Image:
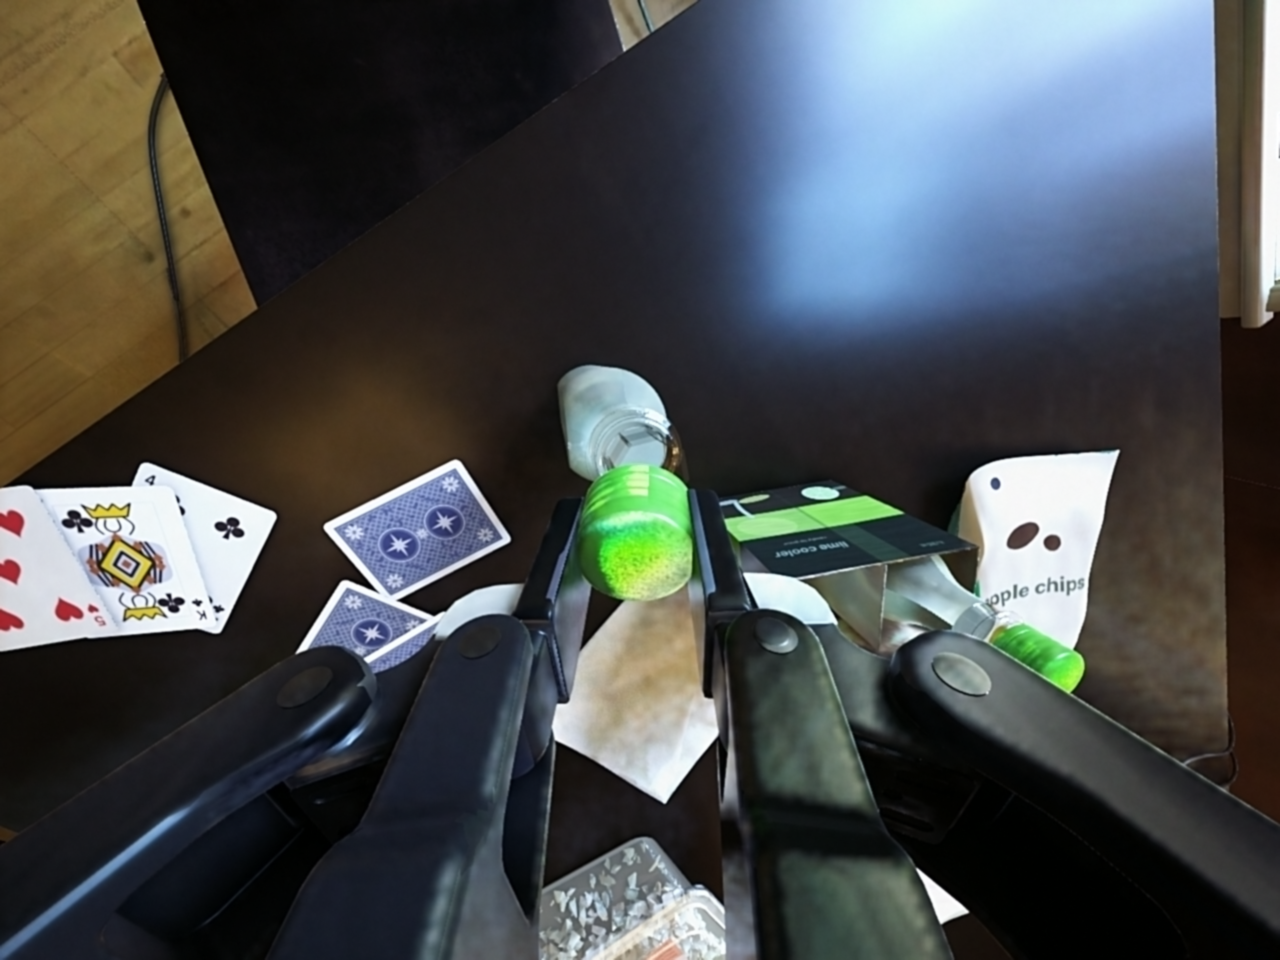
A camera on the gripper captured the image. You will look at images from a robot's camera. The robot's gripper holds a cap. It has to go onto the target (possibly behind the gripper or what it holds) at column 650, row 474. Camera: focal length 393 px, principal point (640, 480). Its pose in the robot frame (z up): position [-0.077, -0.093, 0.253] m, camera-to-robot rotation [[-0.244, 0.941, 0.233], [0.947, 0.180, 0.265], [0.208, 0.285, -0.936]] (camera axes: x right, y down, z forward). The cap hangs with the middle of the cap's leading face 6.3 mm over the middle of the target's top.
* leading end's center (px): (638, 509)
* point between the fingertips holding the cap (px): (638, 529)
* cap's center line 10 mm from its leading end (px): (636, 537)
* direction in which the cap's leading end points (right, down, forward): [0.04, -0.54, 0.84]
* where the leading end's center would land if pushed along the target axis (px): (633, 500)
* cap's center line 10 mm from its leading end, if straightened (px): (648, 525)

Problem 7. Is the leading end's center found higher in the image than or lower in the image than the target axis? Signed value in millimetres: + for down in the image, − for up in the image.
+7

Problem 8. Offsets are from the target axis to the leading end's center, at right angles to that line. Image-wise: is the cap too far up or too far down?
Too far down

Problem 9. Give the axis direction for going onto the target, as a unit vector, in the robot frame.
[0.00, 0.00, -1.00]

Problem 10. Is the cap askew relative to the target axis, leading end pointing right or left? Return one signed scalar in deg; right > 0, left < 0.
+14

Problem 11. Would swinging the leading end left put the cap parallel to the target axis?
yes

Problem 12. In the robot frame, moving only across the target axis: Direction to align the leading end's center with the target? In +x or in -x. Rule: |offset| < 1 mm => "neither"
-x

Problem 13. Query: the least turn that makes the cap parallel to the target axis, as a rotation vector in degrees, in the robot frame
[-10, -19, 0]

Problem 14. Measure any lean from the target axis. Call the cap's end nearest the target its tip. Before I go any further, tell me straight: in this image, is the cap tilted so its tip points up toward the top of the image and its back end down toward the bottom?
Yes

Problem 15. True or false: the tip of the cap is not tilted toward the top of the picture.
False
